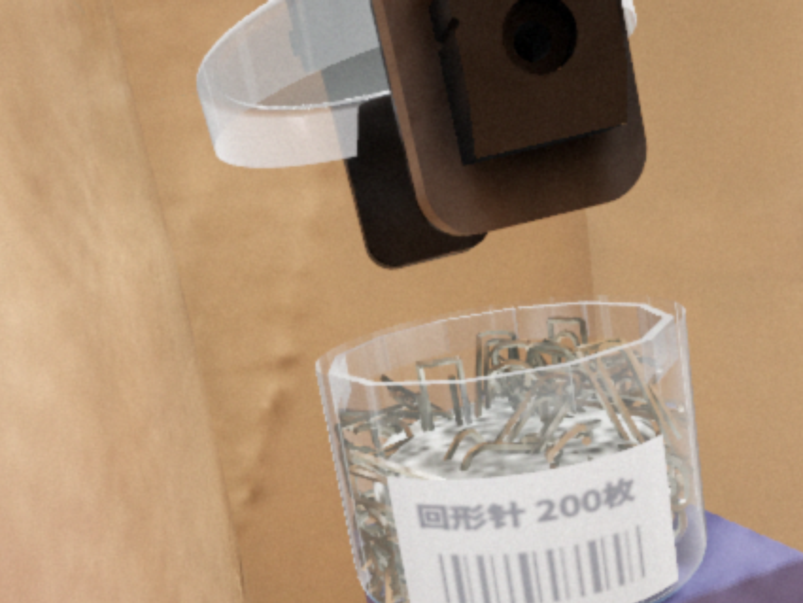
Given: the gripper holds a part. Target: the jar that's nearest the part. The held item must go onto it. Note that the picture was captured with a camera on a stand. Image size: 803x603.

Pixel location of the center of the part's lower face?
(420, 100)

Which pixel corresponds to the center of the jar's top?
(492, 337)

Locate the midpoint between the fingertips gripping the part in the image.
(466, 227)

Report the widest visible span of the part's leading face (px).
442 px

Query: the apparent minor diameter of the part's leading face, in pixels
102 px

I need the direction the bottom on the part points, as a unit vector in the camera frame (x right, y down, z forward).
[0.27, 0.96, 0.09]

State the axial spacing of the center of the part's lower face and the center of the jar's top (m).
0.035 m

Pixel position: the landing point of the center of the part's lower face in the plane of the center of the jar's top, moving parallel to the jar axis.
(458, 348)

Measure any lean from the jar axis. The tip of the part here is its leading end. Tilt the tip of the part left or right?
Left

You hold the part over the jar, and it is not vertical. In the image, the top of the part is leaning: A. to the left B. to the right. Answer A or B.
A

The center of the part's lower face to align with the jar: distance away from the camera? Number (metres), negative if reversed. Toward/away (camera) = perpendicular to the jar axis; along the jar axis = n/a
0.005

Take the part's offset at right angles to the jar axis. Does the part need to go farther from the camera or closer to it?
Farther from the camera, by 5 mm.

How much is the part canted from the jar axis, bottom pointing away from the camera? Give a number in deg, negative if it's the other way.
-6

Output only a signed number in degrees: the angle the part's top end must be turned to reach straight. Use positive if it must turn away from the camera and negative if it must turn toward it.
-6
